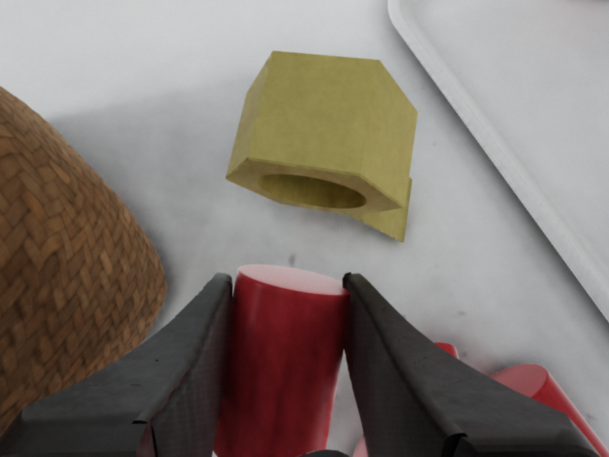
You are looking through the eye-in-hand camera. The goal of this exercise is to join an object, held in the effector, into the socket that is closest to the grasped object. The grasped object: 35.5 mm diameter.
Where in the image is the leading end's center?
(295, 277)
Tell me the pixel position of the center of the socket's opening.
(310, 193)
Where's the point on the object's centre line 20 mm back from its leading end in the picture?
(284, 342)
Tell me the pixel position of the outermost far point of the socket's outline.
(308, 204)
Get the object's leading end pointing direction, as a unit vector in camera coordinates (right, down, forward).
[0.18, -0.98, 0.01]
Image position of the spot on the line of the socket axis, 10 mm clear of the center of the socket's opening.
(305, 221)
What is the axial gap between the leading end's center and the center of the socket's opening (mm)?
28.6
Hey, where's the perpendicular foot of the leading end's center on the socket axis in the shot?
(294, 277)
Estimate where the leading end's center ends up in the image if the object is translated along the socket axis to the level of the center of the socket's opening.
(313, 188)
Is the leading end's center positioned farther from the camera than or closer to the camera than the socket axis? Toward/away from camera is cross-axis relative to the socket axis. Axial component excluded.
Closer
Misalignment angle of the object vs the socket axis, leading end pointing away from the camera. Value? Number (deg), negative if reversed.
-11.1
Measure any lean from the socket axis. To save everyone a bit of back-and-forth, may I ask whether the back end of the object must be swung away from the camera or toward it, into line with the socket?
Toward
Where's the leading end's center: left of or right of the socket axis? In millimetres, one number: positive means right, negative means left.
+0.5
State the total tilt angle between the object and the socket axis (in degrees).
11.2
